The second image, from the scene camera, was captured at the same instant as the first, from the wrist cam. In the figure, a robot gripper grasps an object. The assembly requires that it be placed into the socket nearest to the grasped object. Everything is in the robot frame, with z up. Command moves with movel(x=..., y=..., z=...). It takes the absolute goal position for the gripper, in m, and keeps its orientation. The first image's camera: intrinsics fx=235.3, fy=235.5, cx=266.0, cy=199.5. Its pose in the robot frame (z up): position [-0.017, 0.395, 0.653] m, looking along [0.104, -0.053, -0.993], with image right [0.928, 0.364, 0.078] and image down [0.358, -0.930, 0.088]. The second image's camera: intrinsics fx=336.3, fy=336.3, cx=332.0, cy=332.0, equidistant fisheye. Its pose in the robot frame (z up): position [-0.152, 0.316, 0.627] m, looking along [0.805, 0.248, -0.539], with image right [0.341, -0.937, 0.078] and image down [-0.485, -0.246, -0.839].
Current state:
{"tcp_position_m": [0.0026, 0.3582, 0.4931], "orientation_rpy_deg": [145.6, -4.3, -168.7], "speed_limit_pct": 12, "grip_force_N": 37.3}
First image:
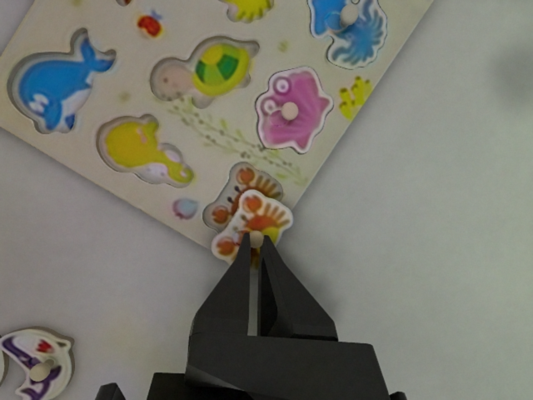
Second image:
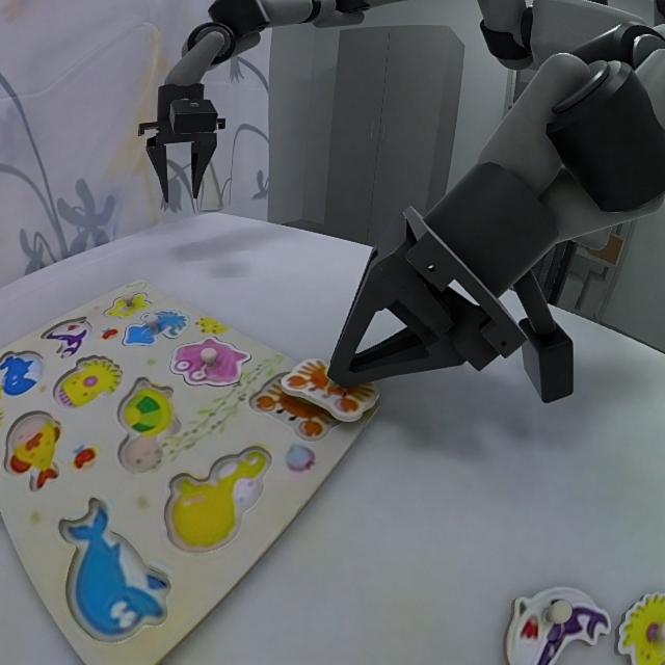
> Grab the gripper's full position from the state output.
[0.0026, 0.3582, 0.4931]
